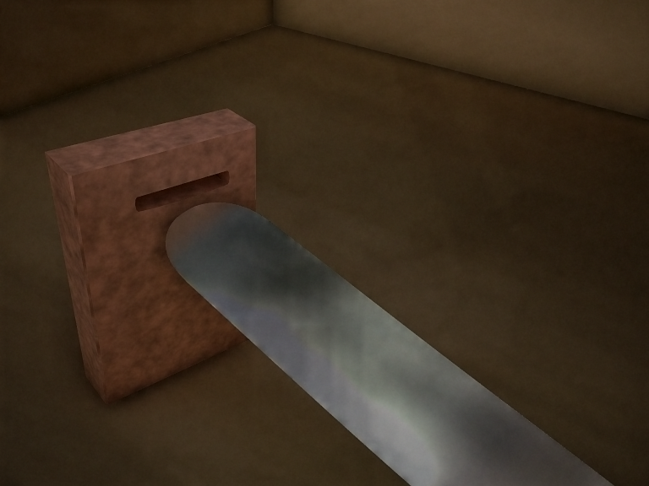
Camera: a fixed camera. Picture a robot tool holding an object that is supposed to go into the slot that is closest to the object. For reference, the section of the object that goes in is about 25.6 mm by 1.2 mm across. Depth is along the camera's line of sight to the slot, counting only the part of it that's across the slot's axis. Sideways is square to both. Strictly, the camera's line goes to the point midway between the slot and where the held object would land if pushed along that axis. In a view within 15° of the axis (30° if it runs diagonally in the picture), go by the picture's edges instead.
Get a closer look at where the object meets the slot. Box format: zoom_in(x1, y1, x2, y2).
zoom_in(40, 120, 390, 470)
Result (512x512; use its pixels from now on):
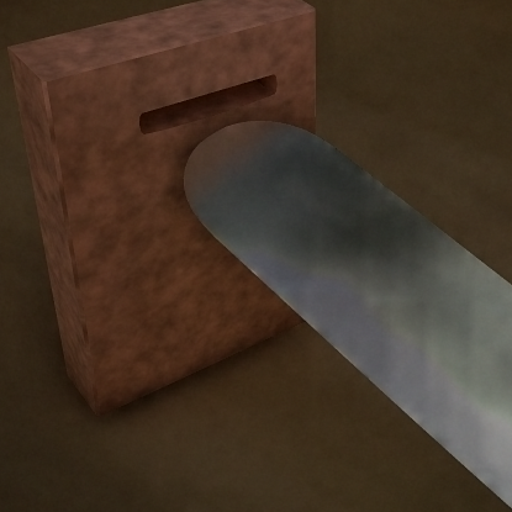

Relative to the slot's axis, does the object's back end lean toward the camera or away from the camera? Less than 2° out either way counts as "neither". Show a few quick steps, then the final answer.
Leading end at (211, 135)
50 mm back along its center line: (392, 287)
If it were straight, that would be at (370, 270)
The difference has a component of 31.8 px away from the camera
At about 3.77 px/mm, that's 31.8 / 3.77 = 8.4 mm
Its back end leans asin(8.4 / 50) = 10° that way, so its leading end points toward the camera
Final answer: Away

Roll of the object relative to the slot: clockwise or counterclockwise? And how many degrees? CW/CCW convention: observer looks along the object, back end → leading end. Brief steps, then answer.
Across its leading end, its midline runs from (185, 152) to (235, 119)
Matched to the slot, that would run from (184, 146) to (236, 125)
So it's rolled about 14° counterclockwise
Final answer: Counterclockwise, 14°
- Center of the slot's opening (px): (211, 104)
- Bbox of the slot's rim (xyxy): [139, 74, 277, 134]
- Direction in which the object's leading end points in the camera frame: [-0.70, -0.52, 0.49]
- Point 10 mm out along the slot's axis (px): (238, 126)
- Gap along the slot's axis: 3.2 mm
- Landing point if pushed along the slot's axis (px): (202, 128)
